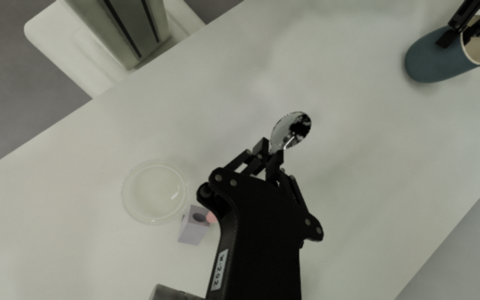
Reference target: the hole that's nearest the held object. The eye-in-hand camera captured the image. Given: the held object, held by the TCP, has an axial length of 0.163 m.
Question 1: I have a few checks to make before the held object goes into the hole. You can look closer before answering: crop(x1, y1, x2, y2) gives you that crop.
crop(160, 160, 260, 260)
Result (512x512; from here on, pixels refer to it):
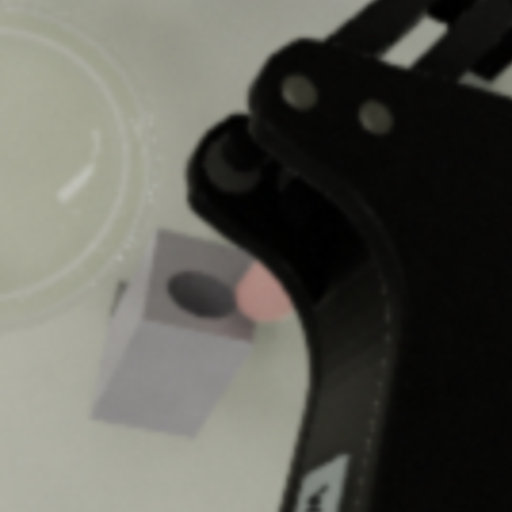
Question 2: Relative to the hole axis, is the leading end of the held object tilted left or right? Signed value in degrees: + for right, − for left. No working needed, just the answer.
-8
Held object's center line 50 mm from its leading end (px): (362, 193)
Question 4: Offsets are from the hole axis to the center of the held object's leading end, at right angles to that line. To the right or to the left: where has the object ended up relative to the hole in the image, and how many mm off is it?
To the right, 12 mm
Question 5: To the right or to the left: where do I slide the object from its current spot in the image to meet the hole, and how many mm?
To the left, 12 mm
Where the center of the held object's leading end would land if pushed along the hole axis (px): (250, 314)
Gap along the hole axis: 2 mm
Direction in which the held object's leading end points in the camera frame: [-0.53, 0.67, 0.52]
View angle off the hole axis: 39°
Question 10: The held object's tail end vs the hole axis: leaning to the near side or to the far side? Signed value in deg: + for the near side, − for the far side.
3
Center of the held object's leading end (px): (253, 310)
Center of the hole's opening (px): (202, 294)
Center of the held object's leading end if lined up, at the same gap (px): (204, 290)
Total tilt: 8°
